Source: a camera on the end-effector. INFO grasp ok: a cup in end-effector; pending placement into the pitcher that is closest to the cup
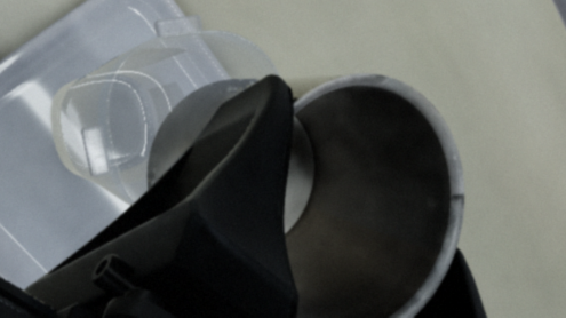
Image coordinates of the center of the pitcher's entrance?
x=208, y=126

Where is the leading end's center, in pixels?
x=236, y=170

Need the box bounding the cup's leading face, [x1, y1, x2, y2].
[146, 79, 313, 261]

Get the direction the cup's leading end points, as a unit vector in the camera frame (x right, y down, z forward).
[-0.47, -0.04, 0.88]

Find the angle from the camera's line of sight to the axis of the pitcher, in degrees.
23.6°

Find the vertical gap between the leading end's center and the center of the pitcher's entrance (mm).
10.5 mm

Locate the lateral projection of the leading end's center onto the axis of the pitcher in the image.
x=219, y=127

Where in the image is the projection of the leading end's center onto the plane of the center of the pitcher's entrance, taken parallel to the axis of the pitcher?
x=224, y=168

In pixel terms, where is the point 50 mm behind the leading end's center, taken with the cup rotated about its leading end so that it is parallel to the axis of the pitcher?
x=309, y=182

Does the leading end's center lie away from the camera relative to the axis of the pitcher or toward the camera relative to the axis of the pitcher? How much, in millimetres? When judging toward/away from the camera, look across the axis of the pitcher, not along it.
Away, 8.9 mm

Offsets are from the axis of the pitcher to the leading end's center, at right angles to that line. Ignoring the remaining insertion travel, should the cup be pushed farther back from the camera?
No.

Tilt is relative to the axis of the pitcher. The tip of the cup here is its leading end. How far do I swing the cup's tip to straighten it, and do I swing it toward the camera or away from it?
1.6°, toward the camera

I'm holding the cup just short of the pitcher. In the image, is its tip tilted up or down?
Up

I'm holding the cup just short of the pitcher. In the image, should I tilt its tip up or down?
Down
